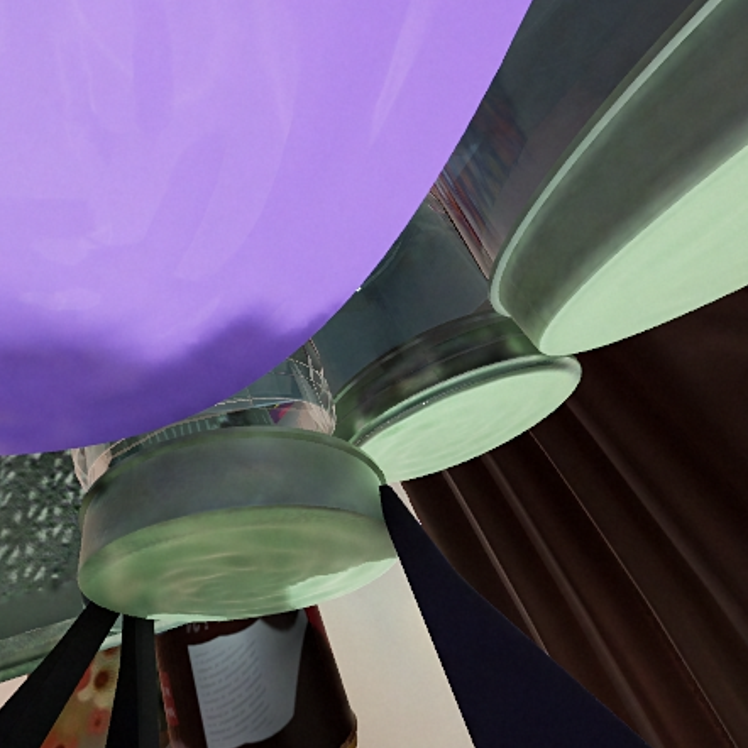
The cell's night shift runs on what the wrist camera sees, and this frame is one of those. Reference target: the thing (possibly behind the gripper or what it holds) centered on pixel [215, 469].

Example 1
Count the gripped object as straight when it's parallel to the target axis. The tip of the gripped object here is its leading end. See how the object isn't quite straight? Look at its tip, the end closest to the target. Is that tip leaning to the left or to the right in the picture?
Right

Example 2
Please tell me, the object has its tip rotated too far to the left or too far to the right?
Too far to the right.

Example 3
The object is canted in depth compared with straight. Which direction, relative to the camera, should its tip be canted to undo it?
Toward the camera

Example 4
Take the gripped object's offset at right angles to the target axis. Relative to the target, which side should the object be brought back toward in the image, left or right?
Left

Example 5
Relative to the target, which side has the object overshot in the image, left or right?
Right

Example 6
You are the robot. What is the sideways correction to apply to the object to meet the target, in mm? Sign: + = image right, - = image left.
-1.6 mm
